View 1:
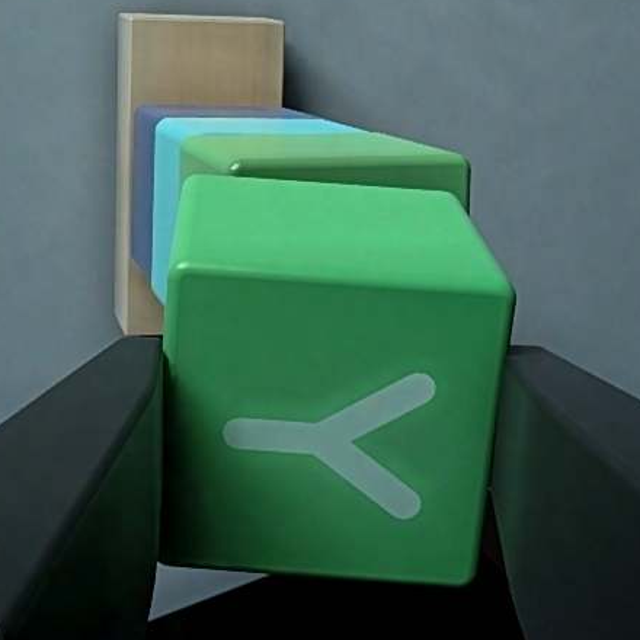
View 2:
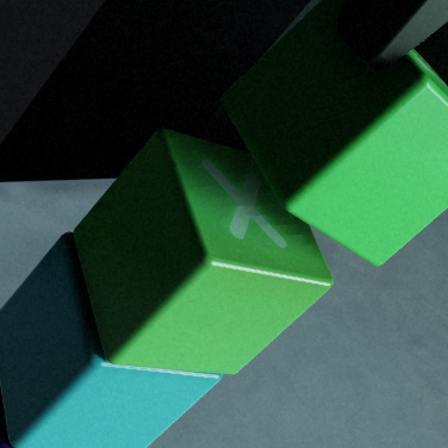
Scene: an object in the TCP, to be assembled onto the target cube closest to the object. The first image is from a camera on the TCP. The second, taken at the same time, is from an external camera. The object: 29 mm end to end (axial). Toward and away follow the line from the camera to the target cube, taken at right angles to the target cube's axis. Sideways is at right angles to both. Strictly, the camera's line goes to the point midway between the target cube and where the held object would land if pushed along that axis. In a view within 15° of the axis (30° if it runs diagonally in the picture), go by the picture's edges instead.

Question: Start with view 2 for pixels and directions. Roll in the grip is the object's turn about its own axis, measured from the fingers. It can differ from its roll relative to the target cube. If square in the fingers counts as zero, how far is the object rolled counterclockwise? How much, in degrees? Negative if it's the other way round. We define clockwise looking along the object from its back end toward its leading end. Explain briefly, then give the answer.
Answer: Across its leading end, its midline runs from [265, 132] to [334, 243]
Square in the fingers, that would run from [263, 130] to [336, 244]
So it's rolled about 3° clockwise
So: -3
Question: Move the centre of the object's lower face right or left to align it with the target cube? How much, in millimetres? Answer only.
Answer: left, 3.5 mm
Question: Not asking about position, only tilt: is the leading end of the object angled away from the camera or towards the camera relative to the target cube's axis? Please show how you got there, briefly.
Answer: If it were straight, the object would be seen about 62° from end-on
It's seen about 78° from end-on
Its back end leans 78 - 62 = 16° away from the camera, so its leading end points towards the camera
So: towards
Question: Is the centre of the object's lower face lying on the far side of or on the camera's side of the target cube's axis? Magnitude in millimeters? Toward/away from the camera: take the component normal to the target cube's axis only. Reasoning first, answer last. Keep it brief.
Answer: View 2: leading end at [297, 184], target cube at [249, 204]
View 1: leading end at [308, 309], target cube at [351, 283]
Let g be the gap along the axis, d the offset away from view 2's camera, and s the offset to the right in view 2
s ≈ 3.5 mm
In view 2 it looks 8.2 mm out along the axis: 0.86 g + 0.51 d - 0.01 s = 8.2
In view 1 it looks 4.8 mm across the axis (down is positive): 0.96 d - 0.27 s = 4.8
Solving: g = 6.0 mm, d = 6.0 mm
So: far side, 6.0 mm
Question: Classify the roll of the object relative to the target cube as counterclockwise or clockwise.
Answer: clockwise
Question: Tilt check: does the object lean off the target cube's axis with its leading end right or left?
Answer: left
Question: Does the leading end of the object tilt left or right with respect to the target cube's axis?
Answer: left
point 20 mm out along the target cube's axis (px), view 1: [417, 327]
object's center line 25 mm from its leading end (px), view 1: [324, 411]
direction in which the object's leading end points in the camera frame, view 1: [0.04, -0.27, 0.96]
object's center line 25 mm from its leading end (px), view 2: [406, 84]
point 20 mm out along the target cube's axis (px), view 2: [324, 126]
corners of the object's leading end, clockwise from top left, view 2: [215, 96], [310, 164], [379, 271], [281, 210]
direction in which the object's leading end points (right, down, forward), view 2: [-0.72, 0.66, 0.23]
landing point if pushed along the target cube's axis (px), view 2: [276, 206]
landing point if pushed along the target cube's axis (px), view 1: [293, 296]
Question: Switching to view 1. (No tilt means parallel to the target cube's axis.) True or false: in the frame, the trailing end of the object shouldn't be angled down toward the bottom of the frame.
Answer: True
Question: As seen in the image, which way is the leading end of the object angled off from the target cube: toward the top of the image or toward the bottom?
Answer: top
